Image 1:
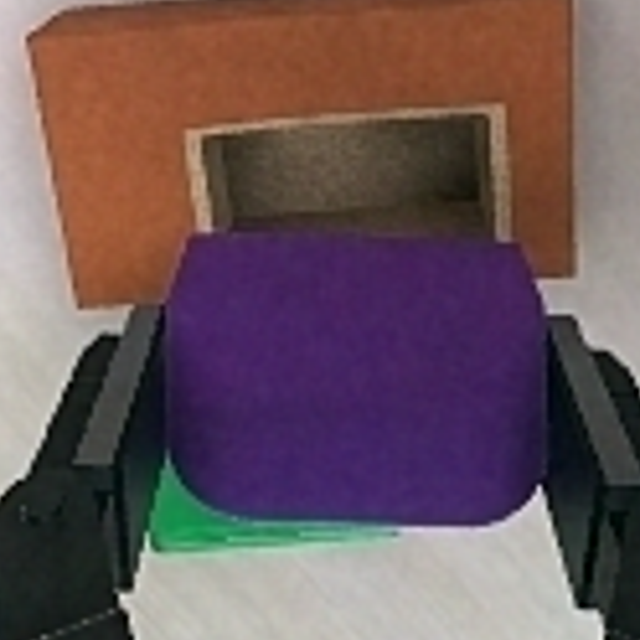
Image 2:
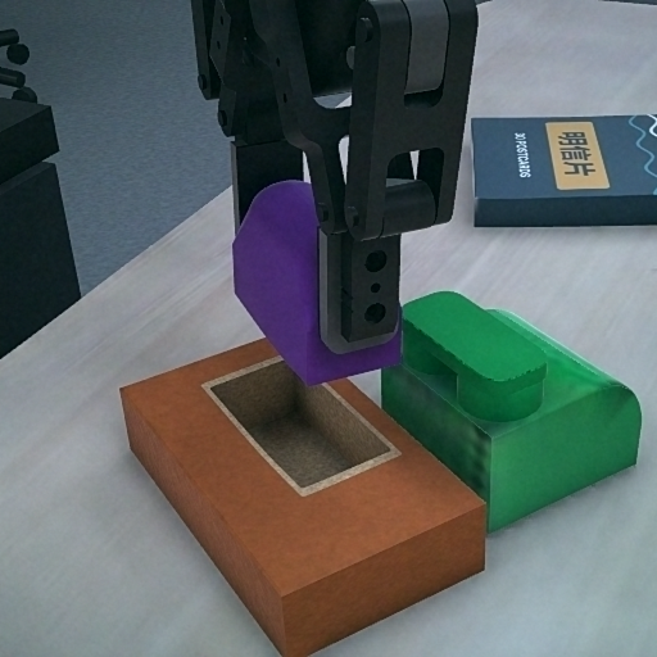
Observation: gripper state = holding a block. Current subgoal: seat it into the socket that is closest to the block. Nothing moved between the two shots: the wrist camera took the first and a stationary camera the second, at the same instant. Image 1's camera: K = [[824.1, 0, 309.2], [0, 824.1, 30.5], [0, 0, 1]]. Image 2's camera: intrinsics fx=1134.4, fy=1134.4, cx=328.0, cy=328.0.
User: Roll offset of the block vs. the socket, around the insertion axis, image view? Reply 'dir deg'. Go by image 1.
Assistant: cw 6

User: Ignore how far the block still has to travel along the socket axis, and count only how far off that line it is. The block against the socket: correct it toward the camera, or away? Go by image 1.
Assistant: toward the camera

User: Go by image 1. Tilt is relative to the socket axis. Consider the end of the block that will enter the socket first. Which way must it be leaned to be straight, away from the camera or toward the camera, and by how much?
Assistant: Away from the camera, 4°
